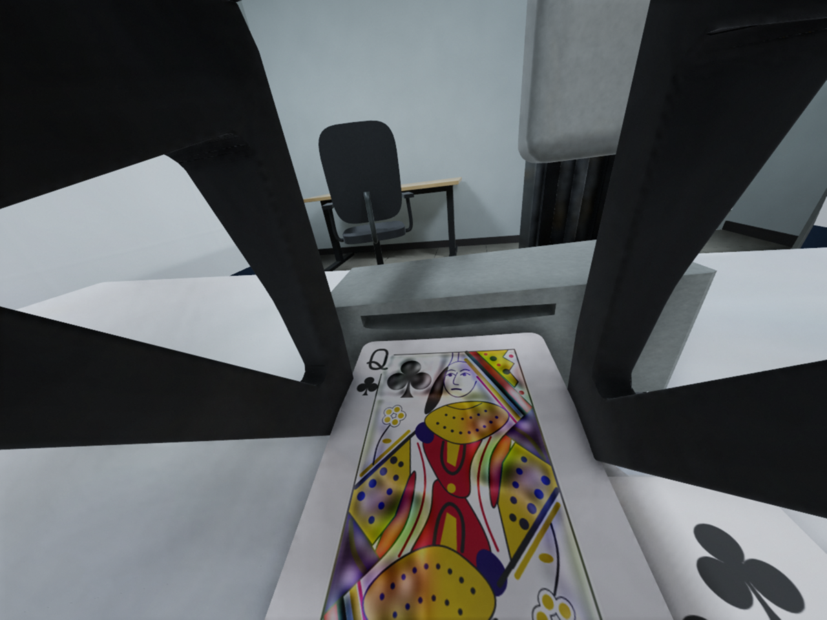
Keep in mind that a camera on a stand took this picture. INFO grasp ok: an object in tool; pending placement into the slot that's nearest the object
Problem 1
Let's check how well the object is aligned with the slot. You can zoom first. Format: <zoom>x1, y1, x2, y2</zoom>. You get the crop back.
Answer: <zoom>310, 150, 750, 590</zoom>
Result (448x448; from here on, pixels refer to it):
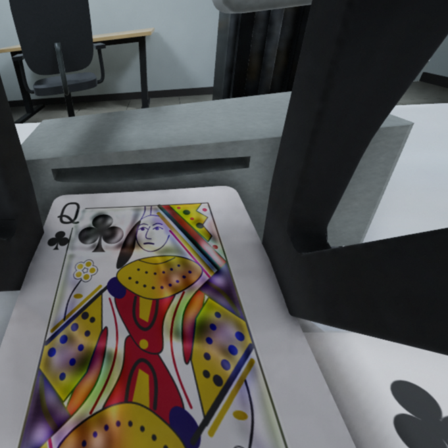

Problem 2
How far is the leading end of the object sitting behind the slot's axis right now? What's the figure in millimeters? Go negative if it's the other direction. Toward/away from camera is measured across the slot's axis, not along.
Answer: 4.8

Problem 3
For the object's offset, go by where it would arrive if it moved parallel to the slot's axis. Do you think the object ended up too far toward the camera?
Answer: No

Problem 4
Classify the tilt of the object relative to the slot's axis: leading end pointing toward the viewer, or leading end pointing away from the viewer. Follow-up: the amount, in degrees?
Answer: Toward, 7°

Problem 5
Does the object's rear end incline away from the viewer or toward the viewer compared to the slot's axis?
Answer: Away

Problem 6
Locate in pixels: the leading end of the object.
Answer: (139, 191)

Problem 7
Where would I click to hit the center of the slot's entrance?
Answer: (146, 171)

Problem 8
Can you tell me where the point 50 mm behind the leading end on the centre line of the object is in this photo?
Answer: (146, 408)

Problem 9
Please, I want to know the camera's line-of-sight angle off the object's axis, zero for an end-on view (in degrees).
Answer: 42°

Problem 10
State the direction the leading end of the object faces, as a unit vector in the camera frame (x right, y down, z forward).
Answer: [0.09, -0.58, 0.81]

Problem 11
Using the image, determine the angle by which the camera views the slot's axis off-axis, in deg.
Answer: 31°

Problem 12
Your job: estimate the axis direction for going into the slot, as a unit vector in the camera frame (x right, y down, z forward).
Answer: [0.09, -0.48, 0.87]

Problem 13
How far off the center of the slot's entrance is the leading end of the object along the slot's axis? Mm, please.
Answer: 3.5 mm

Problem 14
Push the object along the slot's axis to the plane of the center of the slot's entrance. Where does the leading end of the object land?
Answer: (139, 184)

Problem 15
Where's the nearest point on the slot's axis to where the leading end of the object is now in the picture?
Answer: (146, 177)
